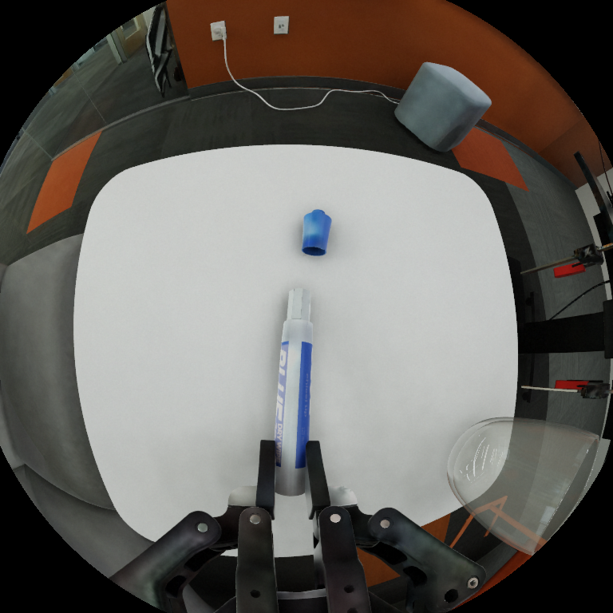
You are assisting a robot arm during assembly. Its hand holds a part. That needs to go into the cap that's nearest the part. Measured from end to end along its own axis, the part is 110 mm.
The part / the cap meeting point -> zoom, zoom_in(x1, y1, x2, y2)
zoom_in(210, 240, 380, 410)
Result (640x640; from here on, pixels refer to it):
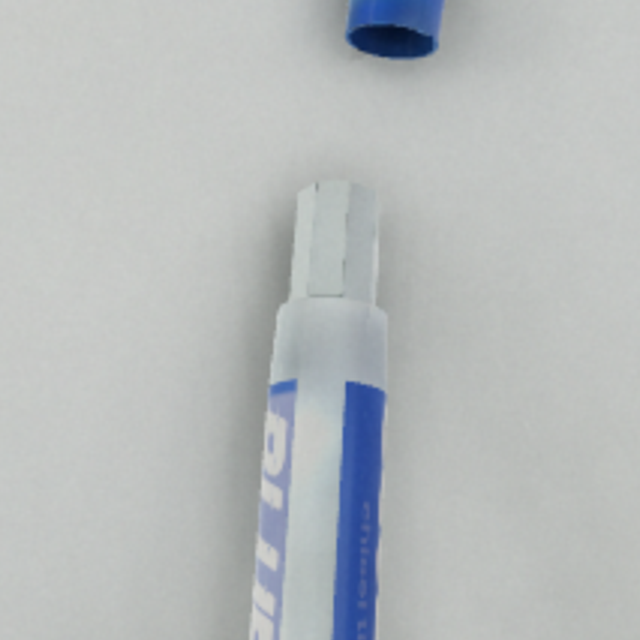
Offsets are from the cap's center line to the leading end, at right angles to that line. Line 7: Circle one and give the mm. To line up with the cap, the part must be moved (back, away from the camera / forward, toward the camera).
Back, away from the camera, 3.3 mm
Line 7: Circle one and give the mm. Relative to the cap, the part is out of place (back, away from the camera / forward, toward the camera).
Forward, toward the camera, 3.3 mm
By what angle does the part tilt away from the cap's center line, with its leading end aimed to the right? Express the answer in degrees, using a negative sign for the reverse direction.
-3
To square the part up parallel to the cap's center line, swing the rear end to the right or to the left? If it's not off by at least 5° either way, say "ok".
ok
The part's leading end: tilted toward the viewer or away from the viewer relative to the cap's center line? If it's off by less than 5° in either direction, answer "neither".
Away
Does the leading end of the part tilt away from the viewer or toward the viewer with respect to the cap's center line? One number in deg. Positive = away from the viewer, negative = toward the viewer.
14
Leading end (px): x=339, y=199
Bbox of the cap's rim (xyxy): [349, 24, 434, 58]
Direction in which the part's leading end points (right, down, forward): [0.05, -0.92, 0.38]
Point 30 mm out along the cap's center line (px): x=370, y=216
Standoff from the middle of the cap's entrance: 28.4 mm
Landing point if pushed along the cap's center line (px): x=361, y=30
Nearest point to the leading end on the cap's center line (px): x=371, y=207
